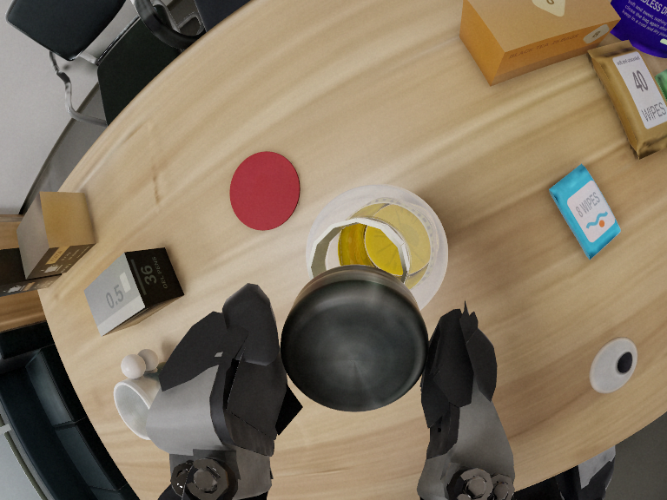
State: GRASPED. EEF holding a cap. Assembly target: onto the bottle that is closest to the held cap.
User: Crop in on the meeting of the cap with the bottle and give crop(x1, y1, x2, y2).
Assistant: crop(190, 160, 470, 440)
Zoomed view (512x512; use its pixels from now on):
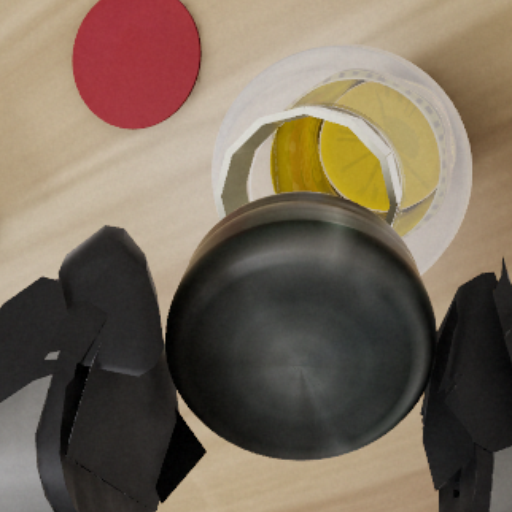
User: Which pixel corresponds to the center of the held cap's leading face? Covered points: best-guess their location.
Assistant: (302, 305)
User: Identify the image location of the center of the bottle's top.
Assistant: (302, 200)
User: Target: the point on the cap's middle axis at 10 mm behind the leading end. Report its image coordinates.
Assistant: (301, 333)
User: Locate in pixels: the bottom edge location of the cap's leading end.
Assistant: (300, 403)
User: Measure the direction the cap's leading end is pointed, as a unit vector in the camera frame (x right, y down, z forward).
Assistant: [0.07, -0.22, 0.97]
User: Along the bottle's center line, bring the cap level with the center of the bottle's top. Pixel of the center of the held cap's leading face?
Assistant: (317, 284)
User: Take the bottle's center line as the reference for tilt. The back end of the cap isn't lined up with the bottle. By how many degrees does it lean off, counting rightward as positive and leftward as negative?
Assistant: +12°
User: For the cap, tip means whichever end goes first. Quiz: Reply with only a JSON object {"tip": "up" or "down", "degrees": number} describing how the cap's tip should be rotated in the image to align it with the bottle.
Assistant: {"tip": "down", "degrees": 8}
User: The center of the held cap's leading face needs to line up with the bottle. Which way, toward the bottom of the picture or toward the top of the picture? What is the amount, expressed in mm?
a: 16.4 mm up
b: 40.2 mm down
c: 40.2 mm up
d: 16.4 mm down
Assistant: a
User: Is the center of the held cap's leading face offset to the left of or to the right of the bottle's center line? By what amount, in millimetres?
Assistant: 3.0 mm right
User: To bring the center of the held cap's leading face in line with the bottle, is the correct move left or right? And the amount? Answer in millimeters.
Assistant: 3.0 mm left
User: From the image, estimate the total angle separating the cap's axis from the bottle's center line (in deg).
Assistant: 14
